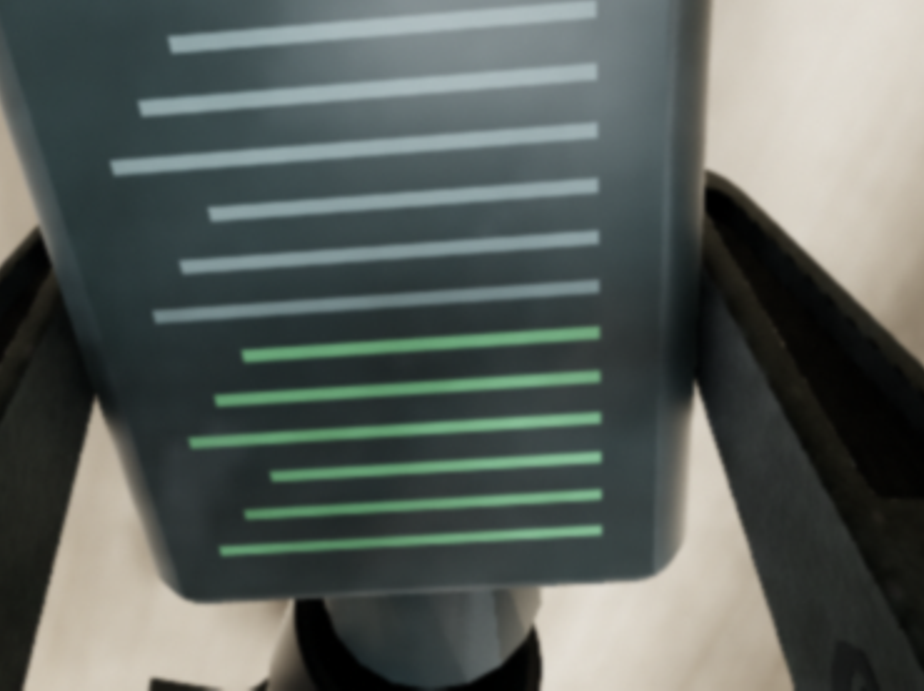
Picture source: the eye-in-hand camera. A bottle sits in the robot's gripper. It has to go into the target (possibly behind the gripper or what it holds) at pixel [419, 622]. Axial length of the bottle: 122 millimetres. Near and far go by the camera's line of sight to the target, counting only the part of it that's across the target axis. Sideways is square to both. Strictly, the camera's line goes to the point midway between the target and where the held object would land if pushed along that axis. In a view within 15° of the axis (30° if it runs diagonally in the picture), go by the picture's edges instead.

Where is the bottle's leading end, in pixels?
(432, 568)
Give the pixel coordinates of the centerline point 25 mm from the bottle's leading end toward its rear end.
(416, 445)
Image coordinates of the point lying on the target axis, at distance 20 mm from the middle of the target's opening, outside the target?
(463, 520)
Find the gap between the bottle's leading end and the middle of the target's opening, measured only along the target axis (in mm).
8.6
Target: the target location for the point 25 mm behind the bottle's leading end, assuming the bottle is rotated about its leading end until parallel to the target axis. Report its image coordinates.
(489, 433)
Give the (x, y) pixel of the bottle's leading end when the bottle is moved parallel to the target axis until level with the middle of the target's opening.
(414, 610)
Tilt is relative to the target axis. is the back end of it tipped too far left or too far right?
left
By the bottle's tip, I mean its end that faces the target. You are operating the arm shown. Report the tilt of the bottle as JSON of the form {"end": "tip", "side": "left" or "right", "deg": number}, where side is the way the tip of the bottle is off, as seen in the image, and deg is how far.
{"end": "tip", "side": "right", "deg": 18}
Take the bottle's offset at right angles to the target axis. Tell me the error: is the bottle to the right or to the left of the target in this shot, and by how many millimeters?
To the left, 1.3 millimeters
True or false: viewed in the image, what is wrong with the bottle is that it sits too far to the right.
False
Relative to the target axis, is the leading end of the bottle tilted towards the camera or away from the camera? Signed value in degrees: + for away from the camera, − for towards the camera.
15
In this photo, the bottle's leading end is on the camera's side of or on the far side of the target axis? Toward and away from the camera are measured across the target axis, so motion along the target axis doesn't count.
Far side
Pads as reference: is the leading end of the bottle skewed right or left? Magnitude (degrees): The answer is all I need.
1° right
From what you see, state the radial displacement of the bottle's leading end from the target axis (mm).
1.8
